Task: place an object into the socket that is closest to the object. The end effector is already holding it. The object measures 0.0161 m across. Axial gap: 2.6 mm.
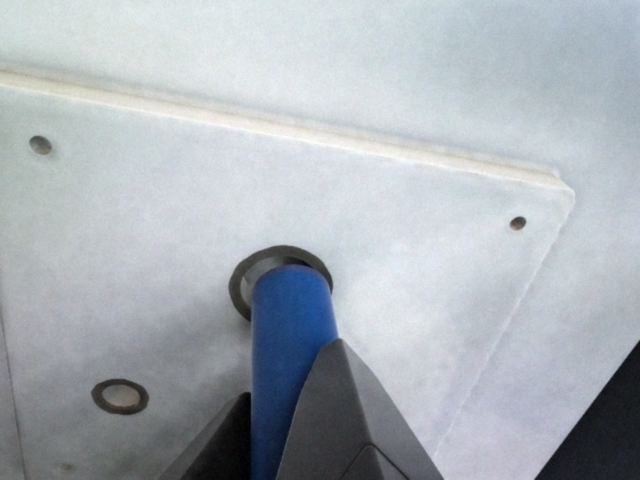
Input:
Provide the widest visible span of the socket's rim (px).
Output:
81
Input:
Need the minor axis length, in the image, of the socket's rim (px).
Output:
64
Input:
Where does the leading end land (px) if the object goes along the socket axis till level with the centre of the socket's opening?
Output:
(290, 285)
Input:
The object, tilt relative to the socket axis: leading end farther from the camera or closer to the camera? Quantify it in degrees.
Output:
3° closer
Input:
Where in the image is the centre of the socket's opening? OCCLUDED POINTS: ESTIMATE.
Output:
(281, 289)
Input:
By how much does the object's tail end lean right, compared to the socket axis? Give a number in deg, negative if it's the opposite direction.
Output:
1
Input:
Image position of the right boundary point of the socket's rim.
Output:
(321, 286)
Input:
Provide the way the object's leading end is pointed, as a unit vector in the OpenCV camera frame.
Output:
[-0.11, -0.57, 0.81]
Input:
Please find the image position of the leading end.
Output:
(290, 293)
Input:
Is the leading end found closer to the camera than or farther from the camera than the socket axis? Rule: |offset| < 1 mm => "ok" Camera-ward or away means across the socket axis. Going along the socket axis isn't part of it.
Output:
ok
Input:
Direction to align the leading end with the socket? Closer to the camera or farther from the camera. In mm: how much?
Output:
0.8 mm farther
